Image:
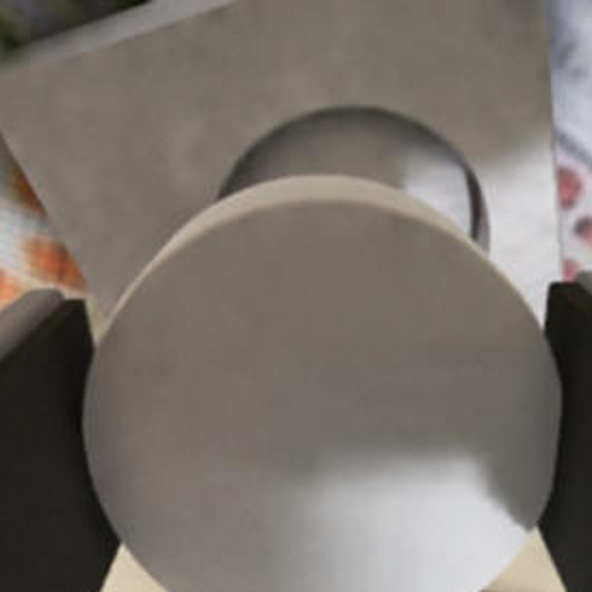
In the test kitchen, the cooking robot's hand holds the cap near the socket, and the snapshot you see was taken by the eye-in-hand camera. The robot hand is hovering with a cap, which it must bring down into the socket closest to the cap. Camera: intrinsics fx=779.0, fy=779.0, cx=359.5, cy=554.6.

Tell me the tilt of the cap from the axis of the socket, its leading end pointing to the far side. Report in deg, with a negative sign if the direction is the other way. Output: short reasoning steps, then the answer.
If it were straight, the cap would be seen about 38° from end-on
It's seen about 20° from end-on
Its rear end leans 38 - 20 = 18° to the near side, so its leading end points to the far side
Answer: 18
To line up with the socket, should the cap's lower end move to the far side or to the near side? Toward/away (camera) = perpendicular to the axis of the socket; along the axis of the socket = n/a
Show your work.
Leading end at (325, 397), socket at (350, 257)
Gap along the axis ≈ 61.4 mm
Pushed straight in, it lands at (316, 187)
Its miss has a component of 71.7 px to the near side
Scale that way ≈ 5.18 px/mm
Offset = 71.7 / 5.18 = 13.8 mm
Answer: Far side
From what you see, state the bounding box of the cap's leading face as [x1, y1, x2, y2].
[119, 175, 524, 565]
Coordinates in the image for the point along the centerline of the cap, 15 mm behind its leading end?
(327, 443)
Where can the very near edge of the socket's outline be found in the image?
(342, 105)
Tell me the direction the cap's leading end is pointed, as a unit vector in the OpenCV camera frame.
[-0.05, -0.53, 0.85]
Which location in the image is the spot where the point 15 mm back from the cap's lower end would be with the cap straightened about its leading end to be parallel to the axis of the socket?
(328, 476)
